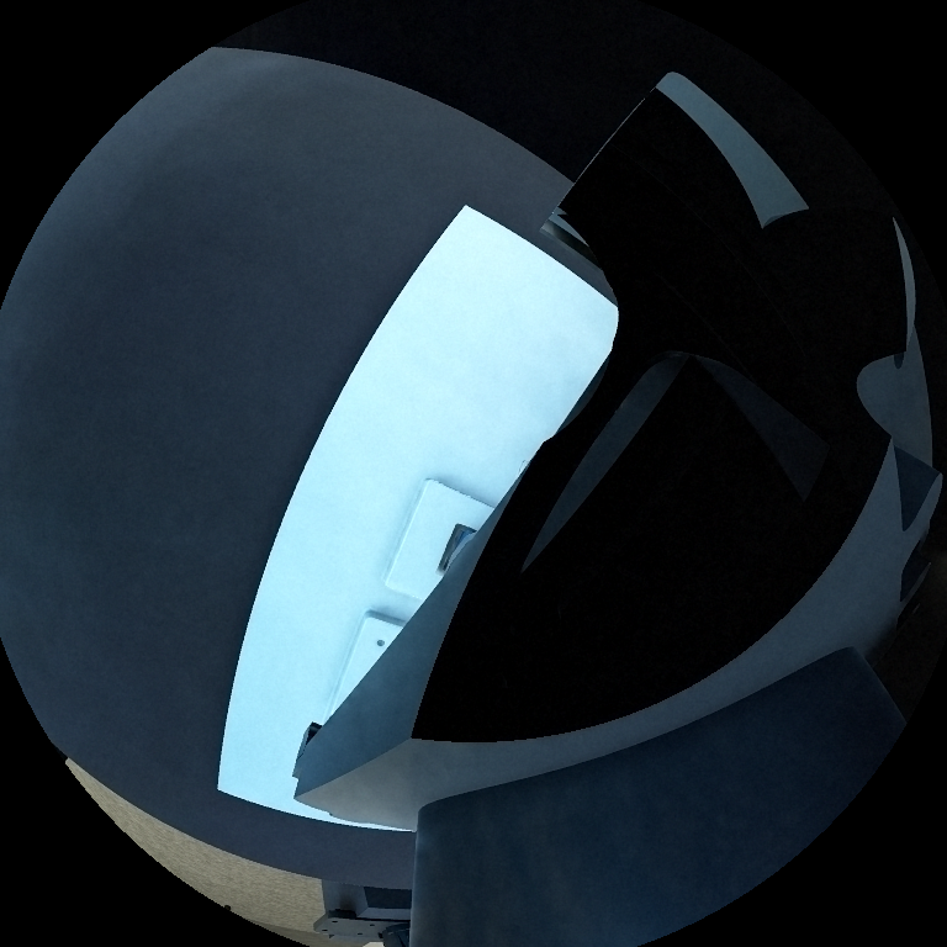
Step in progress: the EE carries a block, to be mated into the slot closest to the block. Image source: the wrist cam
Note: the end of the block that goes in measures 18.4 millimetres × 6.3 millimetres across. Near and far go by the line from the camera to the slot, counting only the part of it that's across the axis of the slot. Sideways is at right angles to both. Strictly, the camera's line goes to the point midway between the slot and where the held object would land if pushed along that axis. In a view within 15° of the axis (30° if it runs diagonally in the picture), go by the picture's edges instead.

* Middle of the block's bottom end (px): [460, 553]
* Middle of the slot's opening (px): [458, 552]
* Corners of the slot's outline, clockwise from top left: [459, 529], [473, 535], [457, 575], [442, 569]
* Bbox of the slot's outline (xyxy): [442, 529, 473, 575]
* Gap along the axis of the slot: 1.5 mm
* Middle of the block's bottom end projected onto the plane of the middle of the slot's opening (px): [459, 553]

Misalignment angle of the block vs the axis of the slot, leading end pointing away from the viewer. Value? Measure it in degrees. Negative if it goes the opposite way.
5

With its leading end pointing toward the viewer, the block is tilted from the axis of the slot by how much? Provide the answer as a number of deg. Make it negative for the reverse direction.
-5

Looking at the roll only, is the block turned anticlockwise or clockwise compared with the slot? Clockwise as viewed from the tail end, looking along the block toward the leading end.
Clockwise
